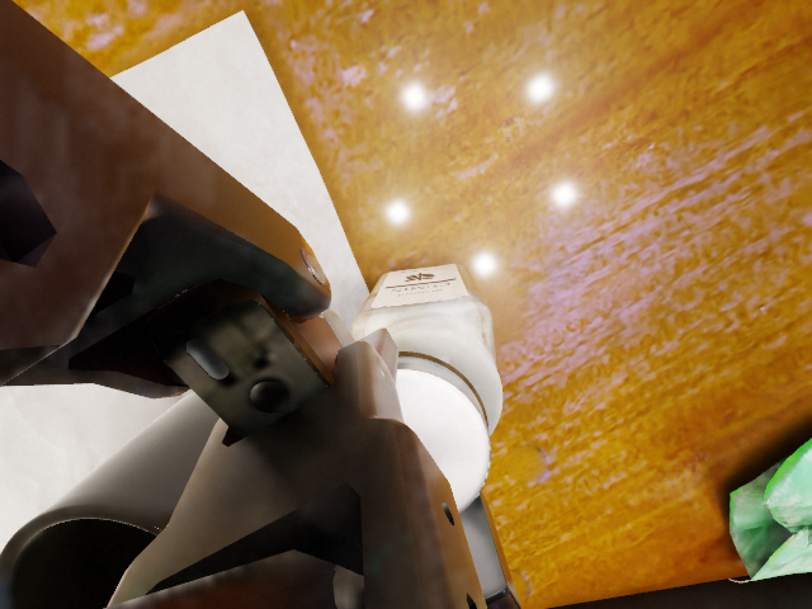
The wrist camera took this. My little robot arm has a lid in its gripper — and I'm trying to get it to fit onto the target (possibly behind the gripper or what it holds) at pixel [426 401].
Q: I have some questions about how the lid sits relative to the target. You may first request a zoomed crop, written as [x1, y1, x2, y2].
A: [230, 250, 540, 560]
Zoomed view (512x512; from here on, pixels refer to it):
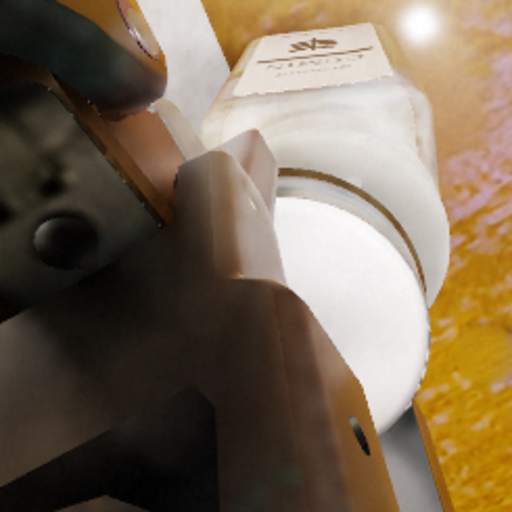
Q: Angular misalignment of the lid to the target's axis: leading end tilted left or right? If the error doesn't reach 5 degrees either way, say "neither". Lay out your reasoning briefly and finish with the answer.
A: Leading end at [287, 300]
10 mm back along its center line: [284, 330]
If it were straight, that would be at [284, 335]
The difference has a component of 0.4 px right
At about 6.83 px/mm, that's 0.4 / 6.83 = 0.1 mm
Its back end leans asin(0.1 / 10) = 1° that way, so its leading end points left
Answer: neither
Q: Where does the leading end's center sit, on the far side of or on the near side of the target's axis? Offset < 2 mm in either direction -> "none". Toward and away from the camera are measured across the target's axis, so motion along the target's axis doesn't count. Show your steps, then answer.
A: Leading end at [287, 300], target at [323, 250]
Gap along the axis ≈ 2.4 mm
Pushed straight on, it lands at [288, 293]
Its miss has a component of 44.8 px to the far side
Scale that way ≈ 5.7 px/mm
Offset = 44.8 / 5.7 = 7.9 mm
Answer: far side
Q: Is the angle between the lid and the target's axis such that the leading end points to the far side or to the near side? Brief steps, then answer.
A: If it were straight, the lid would be seen about 29° from end-on
It's seen about 25° from end-on
Its back end leans 29 - 25 = 4° to the near side, so its leading end points to the far side
Answer: far side
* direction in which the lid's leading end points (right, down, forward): [0.04, -0.15, 0.99]
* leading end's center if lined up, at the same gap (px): [323, 257]
